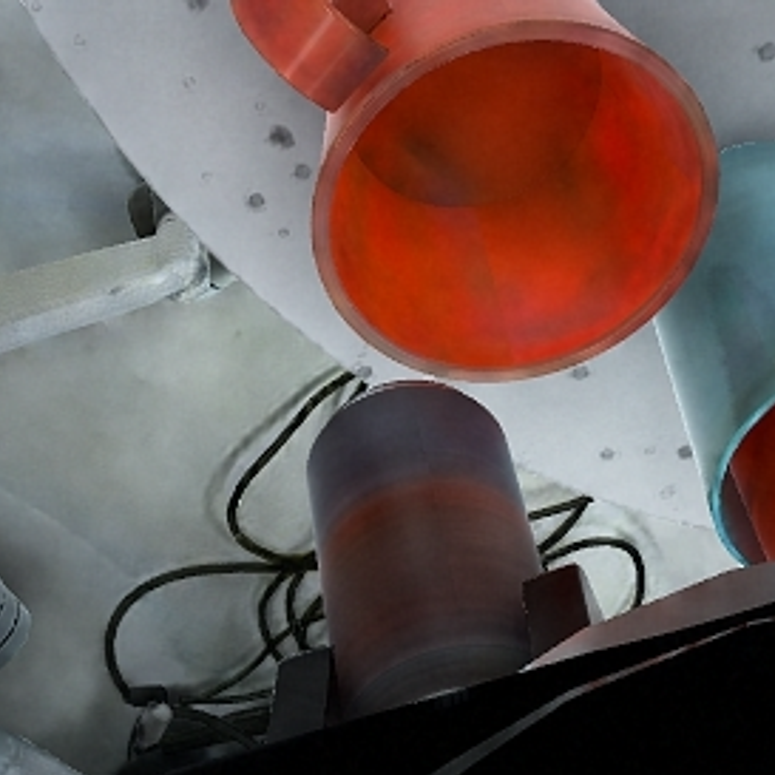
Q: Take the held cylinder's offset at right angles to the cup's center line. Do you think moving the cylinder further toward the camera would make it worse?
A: No

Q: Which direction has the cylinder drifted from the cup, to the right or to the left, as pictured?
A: It has drifted to the left.

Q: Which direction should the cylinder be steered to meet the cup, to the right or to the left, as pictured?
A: It should be steered to the right.
